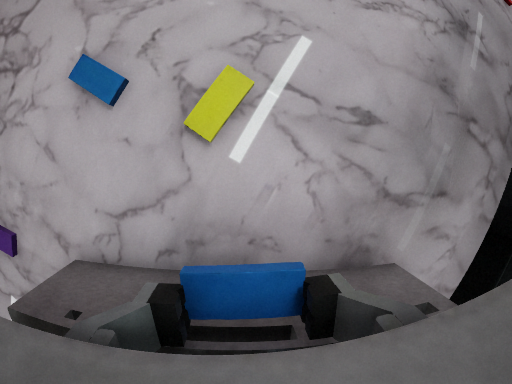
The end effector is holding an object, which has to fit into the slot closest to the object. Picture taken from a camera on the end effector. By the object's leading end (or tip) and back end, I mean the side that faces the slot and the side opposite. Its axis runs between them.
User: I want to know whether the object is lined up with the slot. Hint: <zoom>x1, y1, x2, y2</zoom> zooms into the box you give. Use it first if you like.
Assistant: <zoom>120, 114, 390, 384</zoom>
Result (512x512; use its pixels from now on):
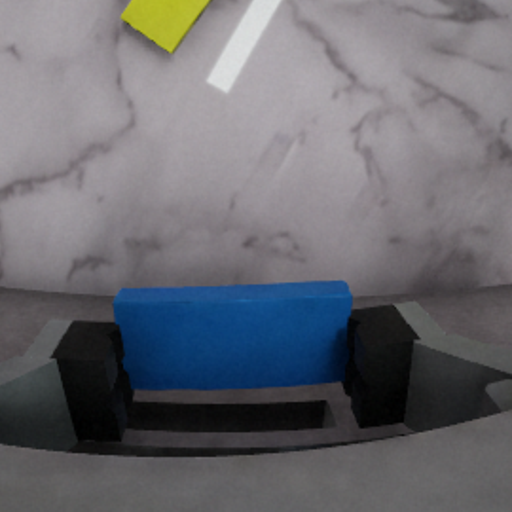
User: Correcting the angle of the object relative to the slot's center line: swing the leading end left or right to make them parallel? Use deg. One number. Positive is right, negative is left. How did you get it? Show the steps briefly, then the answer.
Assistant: Leading end at [237, 379]
10 mm back along its center line: [234, 338]
If it were straight, that would be at [237, 337]
The difference has a component of 3.5 px left
At about 5.29 px/mm, that's 3.5 / 5.29 = 0.7 mm
Its back end leans asin(0.7 / 10) = 4° that way, so its leading end points right
Final answer: -4
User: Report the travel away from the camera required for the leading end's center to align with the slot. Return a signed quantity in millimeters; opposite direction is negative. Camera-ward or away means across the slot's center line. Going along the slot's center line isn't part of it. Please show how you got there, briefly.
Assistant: Leading end at [237, 379], slot at [226, 417]
Gap along the axis ≈ 12.9 mm
Pushed straight in, it lands at [236, 427]
Its miss has a component of 10.0 px toward the camera
Scale that way ≈ 2.84 px/mm
Offset = 10.0 / 2.84 = 3.5 mm
Final answer: 3.5
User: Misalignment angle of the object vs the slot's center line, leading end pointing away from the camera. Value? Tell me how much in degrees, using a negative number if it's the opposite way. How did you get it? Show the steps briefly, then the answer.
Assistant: Leading end at [237, 379]
10 mm back along its center line: [234, 338]
If it were straight, that would be at [237, 337]
The difference has a component of 0.7 px toward the camera
At about 2.54 px/mm, that's 0.7 / 2.54 = 0.3 mm
Its back end leans asin(0.3 / 10) = 2° that way, so its leading end points away from the camera
Final answer: 2
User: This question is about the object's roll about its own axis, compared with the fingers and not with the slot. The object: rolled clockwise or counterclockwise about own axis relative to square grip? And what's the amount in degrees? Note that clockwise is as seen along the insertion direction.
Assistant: 2° clockwise
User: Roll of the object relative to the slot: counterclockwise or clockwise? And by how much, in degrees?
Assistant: 2° clockwise
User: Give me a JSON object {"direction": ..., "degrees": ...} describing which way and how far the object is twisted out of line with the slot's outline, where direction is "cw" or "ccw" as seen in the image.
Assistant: {"direction": "cw", "degrees": 2}
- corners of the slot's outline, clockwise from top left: [122, 400], [327, 399], [337, 427], [115, 428]
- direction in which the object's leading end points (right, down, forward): [0.03, 0.99, 0.15]
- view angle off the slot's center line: 51°
